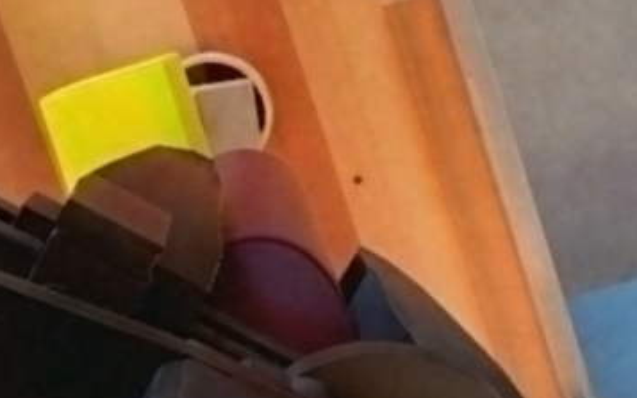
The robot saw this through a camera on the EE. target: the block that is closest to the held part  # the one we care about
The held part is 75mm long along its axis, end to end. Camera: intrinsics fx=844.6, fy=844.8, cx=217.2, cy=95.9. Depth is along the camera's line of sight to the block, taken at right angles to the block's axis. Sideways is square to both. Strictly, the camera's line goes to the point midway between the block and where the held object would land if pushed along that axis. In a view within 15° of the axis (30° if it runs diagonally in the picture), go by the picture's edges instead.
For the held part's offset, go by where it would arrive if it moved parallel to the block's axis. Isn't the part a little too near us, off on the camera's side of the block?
Yes

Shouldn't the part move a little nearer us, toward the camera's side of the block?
No

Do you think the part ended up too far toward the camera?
Yes

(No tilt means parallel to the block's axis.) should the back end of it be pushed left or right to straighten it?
left

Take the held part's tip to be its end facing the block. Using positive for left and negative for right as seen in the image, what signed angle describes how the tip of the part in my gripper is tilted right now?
3°

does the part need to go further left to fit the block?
yes

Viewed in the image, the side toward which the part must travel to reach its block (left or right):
Left

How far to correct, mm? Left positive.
20.4 mm
